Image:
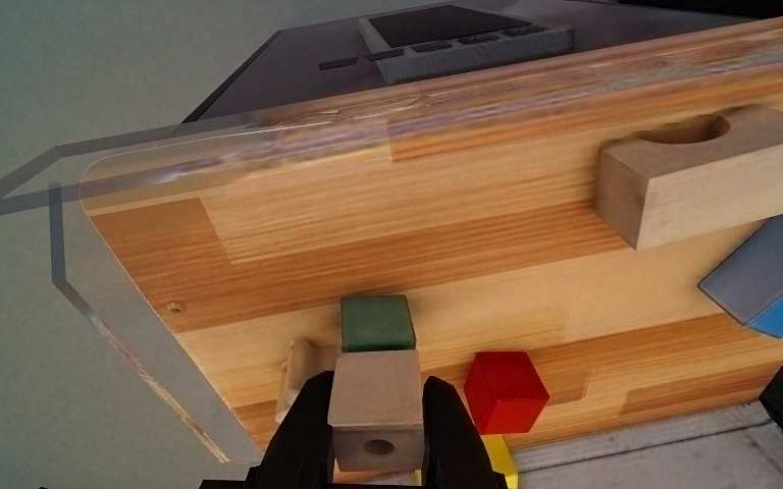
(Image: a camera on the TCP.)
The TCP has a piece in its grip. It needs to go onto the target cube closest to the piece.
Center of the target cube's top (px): (378, 369)
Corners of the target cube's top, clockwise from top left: (341, 347), (417, 342), (410, 389), (342, 394)
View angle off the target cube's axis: 53°
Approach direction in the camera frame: [-0.12, -0.56, 0.82]
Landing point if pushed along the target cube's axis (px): (379, 364)
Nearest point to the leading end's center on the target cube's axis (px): (379, 380)

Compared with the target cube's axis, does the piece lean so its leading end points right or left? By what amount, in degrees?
Right, 8°

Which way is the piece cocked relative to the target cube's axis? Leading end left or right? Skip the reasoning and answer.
Right

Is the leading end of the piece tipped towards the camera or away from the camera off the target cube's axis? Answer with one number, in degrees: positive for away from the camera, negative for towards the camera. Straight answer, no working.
1

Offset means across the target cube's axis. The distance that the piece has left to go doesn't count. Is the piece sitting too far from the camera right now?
No

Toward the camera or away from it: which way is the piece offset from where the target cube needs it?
Toward

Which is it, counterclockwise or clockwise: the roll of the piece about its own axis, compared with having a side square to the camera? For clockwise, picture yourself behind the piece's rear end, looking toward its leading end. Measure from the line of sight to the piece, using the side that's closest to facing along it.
Counterclockwise

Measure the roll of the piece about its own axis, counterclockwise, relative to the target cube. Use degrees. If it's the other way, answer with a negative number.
8

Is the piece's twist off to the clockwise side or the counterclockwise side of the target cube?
counterclockwise

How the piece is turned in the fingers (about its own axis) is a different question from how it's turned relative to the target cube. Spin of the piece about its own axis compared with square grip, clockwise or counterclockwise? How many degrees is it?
Counterclockwise, 7°
